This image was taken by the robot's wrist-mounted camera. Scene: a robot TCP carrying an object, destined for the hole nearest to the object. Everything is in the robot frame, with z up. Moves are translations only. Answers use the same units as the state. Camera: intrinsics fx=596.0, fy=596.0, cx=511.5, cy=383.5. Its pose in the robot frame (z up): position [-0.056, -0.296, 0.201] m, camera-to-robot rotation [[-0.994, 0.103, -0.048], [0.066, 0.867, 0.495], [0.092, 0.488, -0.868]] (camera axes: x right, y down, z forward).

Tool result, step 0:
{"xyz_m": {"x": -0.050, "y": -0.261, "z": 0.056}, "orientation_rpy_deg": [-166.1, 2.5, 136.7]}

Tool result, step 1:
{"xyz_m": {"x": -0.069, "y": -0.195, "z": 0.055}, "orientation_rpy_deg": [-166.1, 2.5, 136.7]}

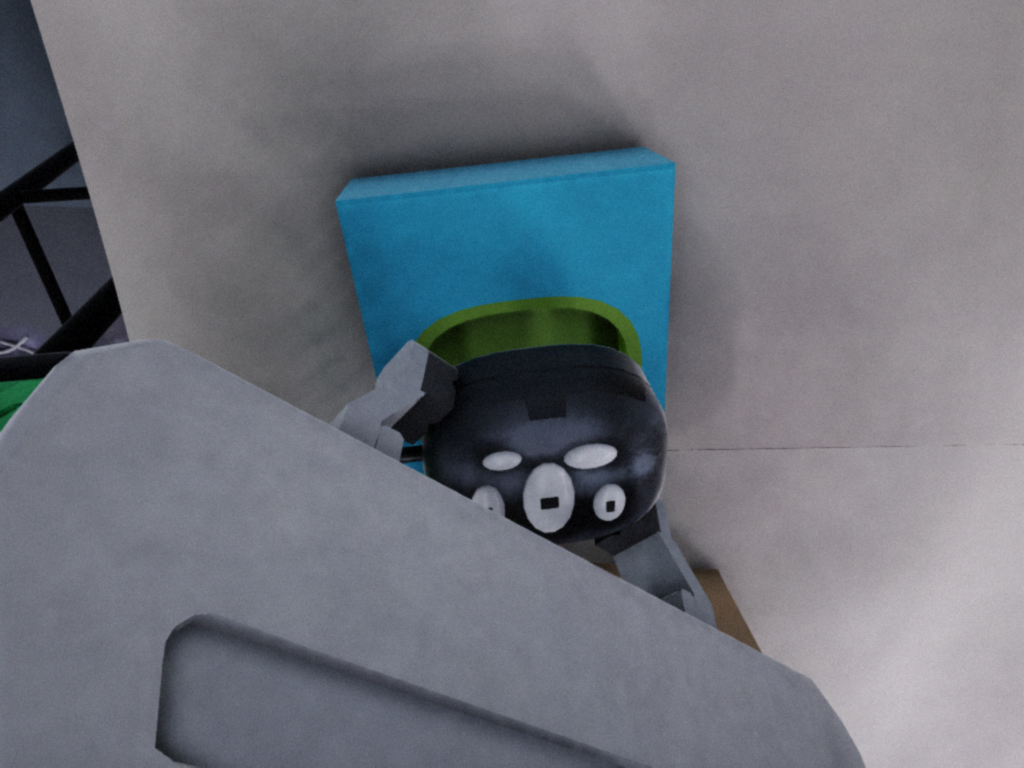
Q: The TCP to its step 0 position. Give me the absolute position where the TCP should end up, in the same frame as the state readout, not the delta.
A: {"x": -0.050, "y": -0.261, "z": 0.056}
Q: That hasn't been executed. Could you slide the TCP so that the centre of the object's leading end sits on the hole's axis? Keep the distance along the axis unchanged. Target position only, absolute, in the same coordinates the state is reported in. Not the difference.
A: {"x": -0.068, "y": -0.194, "z": 0.055}
